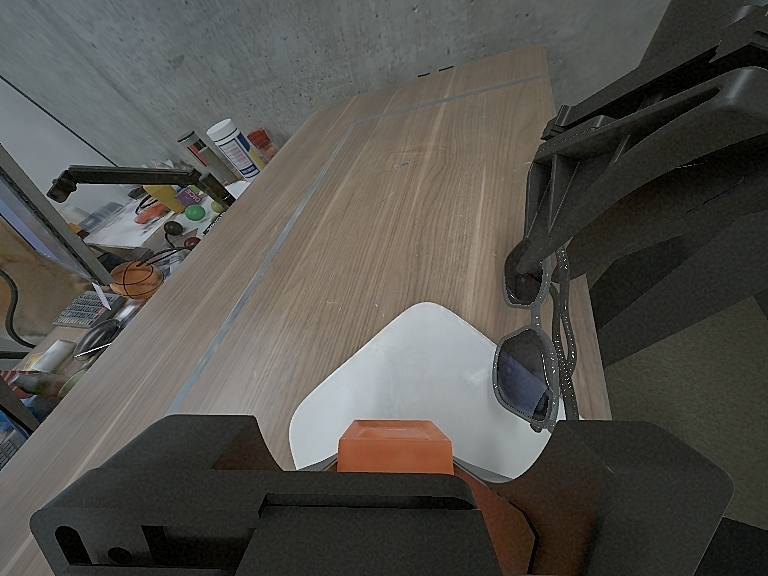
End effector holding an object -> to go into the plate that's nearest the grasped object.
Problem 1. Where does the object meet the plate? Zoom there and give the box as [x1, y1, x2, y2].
[180, 116, 640, 576]
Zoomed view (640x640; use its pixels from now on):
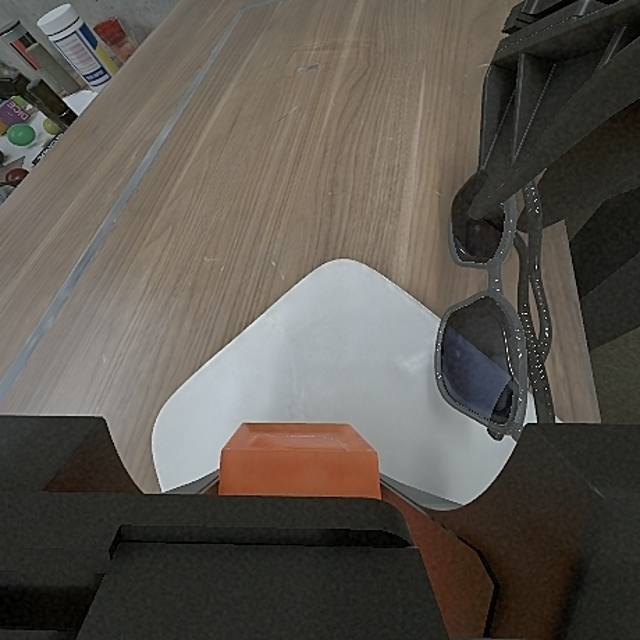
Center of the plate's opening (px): (339, 452)
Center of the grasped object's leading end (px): (296, 488)
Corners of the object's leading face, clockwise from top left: (242, 421), (349, 423), (358, 564), (235, 562)
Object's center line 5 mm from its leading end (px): (296, 492)
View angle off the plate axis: 8.4°
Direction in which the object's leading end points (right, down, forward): [0.02, 0.37, 0.93]

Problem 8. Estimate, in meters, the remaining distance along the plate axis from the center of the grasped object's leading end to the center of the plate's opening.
Can't tell exactly from nearly end-on: probably 0.0410 to 0.0650 m. A look from the side would help.
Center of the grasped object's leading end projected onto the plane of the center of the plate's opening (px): (316, 479)
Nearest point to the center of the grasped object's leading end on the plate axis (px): (325, 454)
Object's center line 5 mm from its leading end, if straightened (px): (293, 489)

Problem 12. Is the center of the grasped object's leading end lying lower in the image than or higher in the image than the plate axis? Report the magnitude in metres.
0.0131 m lower

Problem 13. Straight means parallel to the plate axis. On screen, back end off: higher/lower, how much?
Lower, 12.1°

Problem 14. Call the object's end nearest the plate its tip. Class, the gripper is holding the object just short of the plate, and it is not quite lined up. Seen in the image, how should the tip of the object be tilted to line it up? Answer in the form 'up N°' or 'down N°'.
down 12.1°

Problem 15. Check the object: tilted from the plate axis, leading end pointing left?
Yes

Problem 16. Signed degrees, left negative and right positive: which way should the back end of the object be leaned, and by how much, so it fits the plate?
-15.5°
